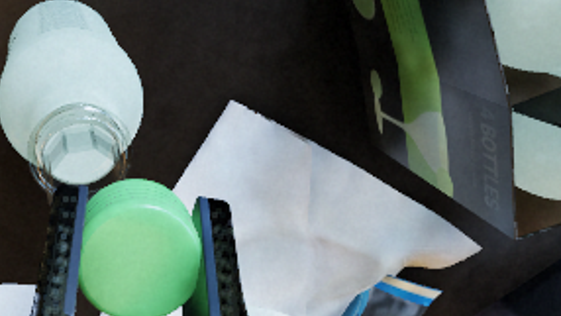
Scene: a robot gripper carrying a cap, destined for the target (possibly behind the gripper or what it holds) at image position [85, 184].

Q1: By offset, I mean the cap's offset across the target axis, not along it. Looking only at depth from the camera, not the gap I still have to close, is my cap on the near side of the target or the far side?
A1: It's on the far side.

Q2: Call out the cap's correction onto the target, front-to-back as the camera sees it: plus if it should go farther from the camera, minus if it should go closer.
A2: -8.0 mm

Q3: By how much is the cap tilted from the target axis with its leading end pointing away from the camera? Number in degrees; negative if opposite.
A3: 9

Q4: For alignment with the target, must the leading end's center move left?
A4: Yes

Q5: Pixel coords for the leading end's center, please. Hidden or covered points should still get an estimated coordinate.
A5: (134,233)

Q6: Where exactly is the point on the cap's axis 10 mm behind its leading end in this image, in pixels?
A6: (136,250)

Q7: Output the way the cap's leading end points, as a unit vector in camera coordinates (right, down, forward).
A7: [-0.02, -0.21, 0.98]

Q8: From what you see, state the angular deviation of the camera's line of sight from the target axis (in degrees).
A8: 23

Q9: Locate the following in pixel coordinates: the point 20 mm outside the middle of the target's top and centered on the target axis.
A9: (92,222)

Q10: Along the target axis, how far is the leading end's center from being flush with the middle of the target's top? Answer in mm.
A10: 14.7 mm

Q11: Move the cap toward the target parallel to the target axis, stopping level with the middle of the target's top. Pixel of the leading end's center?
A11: (125,205)

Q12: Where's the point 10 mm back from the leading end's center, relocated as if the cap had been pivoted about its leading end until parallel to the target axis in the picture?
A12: (141,256)

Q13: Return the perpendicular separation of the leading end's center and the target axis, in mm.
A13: 11.3
